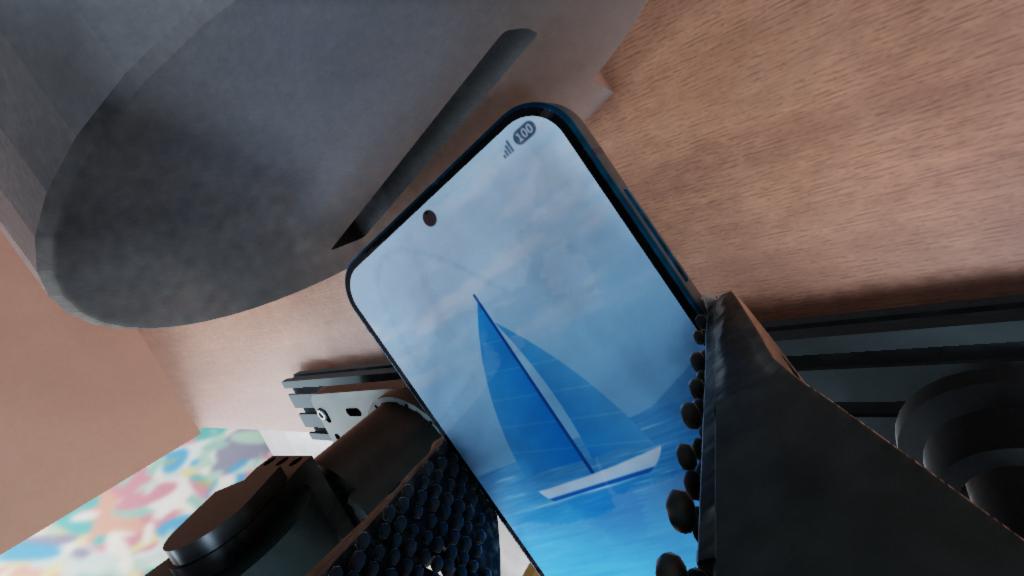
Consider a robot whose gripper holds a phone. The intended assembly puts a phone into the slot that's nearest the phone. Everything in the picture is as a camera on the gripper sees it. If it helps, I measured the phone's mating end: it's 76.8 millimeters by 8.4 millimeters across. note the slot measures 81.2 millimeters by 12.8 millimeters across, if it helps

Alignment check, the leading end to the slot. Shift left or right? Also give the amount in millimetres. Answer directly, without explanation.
Right, 2 mm
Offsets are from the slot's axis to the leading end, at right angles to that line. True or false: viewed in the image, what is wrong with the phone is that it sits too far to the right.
False
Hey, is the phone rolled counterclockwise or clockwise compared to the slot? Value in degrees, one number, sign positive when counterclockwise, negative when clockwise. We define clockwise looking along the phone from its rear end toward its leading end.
-8.2
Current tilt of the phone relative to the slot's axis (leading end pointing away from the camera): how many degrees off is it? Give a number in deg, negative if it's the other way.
-0.4
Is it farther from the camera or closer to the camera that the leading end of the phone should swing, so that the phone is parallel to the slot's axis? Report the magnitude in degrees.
Farther, 0.4°
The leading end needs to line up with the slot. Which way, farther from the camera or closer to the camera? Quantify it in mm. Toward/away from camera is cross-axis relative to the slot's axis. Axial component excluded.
Farther, 6 mm
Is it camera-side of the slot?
Yes.
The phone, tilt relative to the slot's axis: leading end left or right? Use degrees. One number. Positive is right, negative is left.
1.3
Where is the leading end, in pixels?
(427, 190)
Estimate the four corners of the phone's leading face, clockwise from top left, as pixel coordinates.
(342, 263), (521, 95), (538, 97), (364, 255)
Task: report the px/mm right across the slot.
4.2
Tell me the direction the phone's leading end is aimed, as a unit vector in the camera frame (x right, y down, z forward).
[-0.56, -0.83, -0.03]
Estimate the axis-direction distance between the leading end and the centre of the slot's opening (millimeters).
9 mm
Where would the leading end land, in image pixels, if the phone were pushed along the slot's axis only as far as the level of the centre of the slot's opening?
(405, 158)
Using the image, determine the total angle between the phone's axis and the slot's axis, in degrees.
1.4°
